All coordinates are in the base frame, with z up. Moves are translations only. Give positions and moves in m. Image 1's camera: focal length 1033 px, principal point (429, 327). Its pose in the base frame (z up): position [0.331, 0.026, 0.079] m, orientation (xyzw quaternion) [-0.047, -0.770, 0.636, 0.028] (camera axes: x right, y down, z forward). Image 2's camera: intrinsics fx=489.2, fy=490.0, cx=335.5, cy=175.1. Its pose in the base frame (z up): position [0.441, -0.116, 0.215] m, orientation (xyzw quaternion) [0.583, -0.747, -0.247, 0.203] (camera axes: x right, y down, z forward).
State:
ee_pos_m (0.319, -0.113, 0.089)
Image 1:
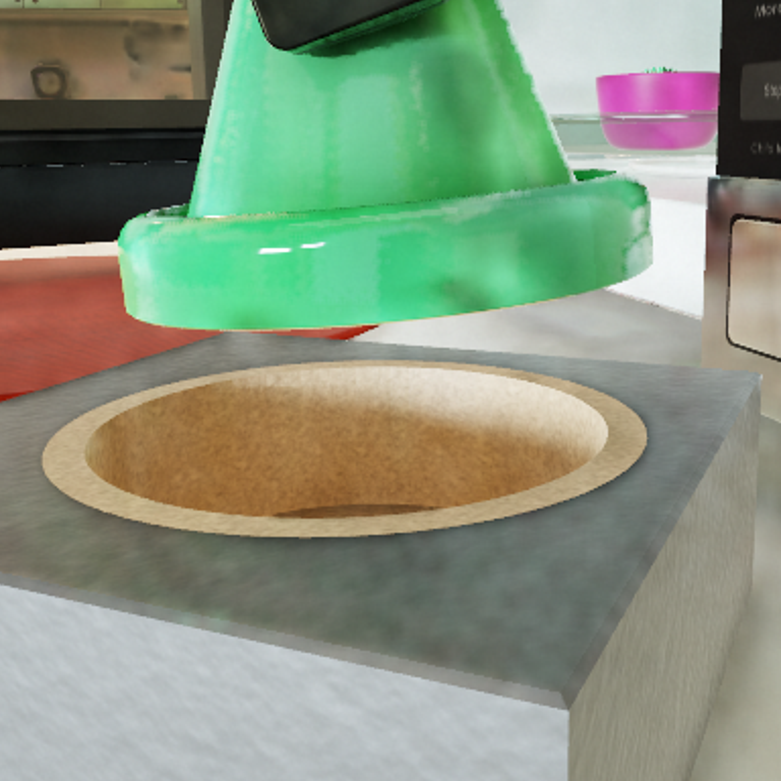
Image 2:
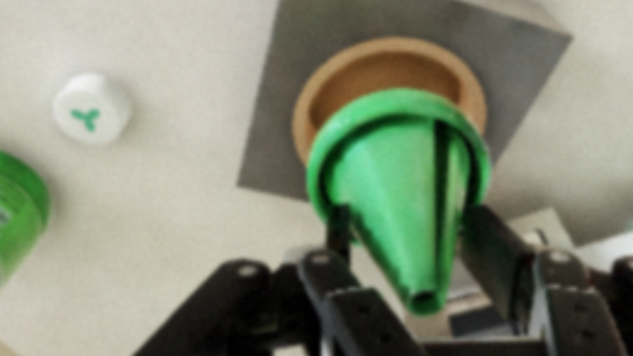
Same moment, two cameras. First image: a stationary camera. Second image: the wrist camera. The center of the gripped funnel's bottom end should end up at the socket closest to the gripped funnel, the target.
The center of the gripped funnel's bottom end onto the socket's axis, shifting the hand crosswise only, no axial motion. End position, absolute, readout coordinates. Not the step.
(0.325, -0.113, 0.089)
